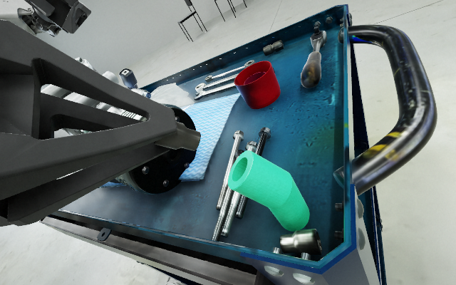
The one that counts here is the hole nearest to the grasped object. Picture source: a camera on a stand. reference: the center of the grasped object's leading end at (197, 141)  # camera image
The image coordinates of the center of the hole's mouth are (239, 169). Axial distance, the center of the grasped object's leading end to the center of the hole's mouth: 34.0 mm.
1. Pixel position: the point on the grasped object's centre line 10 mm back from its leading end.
(182, 137)
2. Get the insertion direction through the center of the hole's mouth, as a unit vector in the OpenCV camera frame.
[0.83, 0.47, 0.30]
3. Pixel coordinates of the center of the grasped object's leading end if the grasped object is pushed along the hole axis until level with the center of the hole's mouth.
(241, 165)
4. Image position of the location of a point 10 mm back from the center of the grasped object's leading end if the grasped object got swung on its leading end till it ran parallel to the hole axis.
(183, 134)
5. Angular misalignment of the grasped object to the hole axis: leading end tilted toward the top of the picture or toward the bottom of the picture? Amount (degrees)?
12.3° up
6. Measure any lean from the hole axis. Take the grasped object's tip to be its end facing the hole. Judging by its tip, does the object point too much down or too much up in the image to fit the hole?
up
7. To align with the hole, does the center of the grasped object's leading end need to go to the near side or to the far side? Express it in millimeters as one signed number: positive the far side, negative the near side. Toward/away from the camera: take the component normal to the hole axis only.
-0.5
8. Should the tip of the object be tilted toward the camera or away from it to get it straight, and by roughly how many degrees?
Toward the camera, 4.0°
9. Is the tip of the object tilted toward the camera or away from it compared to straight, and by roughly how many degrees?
Away from the camera, 4.0°
